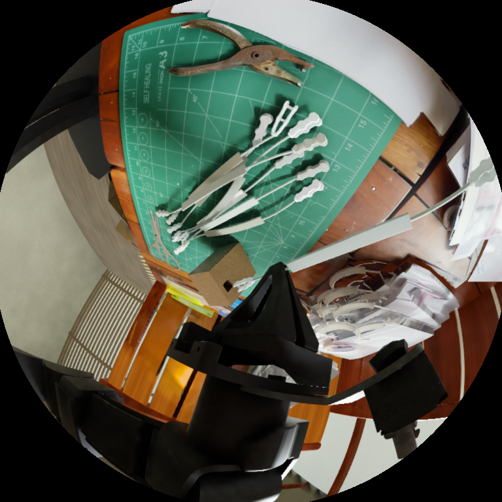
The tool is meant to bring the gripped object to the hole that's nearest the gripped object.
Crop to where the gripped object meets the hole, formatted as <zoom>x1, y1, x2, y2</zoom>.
<zoom>180, 230, 280, 330</zoom>
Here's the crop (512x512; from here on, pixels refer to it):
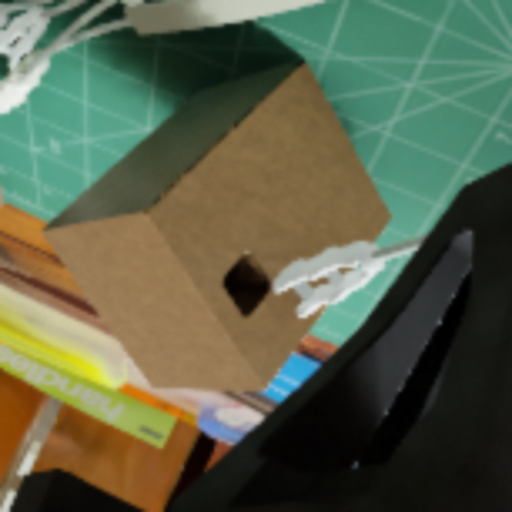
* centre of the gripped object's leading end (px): [293, 291]
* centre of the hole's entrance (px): [247, 283]
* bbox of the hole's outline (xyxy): [220, 247, 273, 320]
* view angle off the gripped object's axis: 32 degrees
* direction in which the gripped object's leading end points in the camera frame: [-0.56, 0.35, 0.75]
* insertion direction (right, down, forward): [-0.77, 0.20, 0.60]
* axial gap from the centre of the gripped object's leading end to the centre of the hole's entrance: 23.9 mm
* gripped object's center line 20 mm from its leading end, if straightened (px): [361, 285]
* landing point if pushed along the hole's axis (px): [222, 297]
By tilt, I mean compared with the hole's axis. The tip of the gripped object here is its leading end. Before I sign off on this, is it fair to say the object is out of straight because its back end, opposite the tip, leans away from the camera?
No
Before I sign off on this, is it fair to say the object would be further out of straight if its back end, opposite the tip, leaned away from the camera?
No
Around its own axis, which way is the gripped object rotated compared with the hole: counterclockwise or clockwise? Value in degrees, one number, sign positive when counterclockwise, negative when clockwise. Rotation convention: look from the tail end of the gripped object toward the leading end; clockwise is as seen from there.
0
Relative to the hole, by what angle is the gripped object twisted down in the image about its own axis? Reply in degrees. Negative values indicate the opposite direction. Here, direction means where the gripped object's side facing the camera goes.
0
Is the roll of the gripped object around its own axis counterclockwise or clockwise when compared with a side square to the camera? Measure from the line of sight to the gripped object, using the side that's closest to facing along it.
counterclockwise
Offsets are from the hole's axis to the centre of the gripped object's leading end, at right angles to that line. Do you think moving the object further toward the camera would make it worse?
Yes
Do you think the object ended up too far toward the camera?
Yes
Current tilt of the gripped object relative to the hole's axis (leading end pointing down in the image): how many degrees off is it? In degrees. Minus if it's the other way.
9
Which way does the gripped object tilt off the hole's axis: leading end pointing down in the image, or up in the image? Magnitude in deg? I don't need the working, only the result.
9 degrees down
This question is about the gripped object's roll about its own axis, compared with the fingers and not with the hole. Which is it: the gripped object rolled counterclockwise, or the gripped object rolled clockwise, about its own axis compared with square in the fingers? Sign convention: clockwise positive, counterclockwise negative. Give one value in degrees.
18
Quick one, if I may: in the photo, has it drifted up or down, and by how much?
Down, 2.7 mm
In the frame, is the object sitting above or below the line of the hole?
Below
